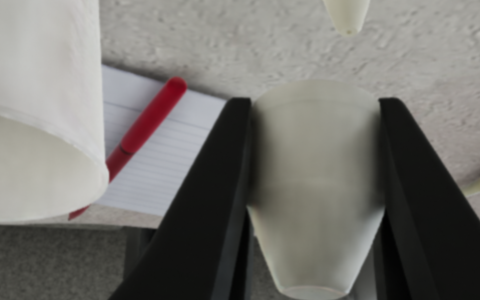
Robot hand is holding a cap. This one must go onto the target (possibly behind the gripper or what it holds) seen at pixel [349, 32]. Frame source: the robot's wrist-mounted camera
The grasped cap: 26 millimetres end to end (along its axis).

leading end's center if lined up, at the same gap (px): (357, 118)
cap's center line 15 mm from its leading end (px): (315, 212)
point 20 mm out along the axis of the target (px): (360, 146)

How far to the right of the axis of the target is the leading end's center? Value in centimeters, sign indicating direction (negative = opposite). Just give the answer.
-0.58

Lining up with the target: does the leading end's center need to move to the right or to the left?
right
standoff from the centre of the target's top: 1.56 cm

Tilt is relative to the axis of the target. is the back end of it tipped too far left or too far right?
left

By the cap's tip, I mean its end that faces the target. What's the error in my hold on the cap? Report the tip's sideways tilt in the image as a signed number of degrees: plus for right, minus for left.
4°

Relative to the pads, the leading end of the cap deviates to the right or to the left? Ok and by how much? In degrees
2° right

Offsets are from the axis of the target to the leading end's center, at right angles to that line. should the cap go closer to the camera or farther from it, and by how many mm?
farther from the camera, 2.2 mm

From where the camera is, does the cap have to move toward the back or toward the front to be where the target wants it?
back

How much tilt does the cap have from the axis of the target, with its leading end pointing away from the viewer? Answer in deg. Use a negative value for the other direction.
3
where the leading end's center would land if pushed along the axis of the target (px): (311, 27)
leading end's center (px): (317, 115)
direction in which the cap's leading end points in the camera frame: [0.05, -0.85, 0.52]
